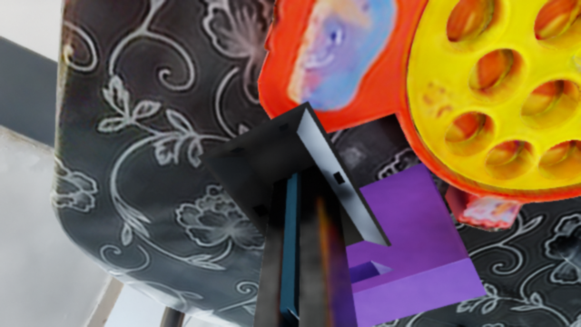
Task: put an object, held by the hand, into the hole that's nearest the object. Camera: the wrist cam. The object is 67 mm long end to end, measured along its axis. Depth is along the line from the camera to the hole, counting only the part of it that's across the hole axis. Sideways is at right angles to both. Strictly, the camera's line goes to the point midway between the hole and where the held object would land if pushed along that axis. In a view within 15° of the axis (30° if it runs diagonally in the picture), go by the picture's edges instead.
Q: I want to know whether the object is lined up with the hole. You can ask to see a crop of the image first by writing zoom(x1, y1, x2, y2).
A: zoom(160, 7, 480, 327)
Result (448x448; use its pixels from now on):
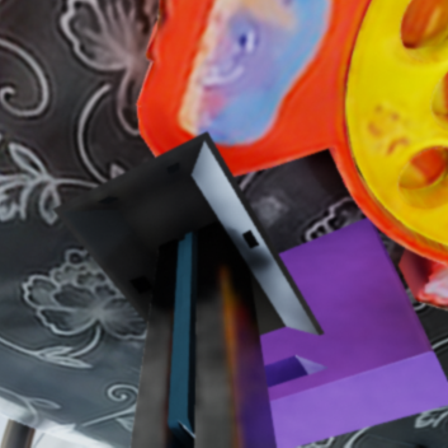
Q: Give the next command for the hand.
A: Move the object 2 mm to the left and 12 mm further from the camera. Then slide it straight in.
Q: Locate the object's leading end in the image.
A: (254, 345)
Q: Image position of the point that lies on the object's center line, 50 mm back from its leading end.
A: (165, 218)
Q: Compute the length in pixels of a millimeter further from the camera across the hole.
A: 2.4
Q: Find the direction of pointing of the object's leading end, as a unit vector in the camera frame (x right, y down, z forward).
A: [0.50, 0.73, 0.46]
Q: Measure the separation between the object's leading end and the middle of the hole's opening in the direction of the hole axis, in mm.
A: 26 mm
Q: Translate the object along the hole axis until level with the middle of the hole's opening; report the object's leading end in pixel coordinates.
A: (290, 394)
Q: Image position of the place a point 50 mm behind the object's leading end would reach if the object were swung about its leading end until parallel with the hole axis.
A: (162, 221)
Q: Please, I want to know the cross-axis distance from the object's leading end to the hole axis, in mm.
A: 12 mm
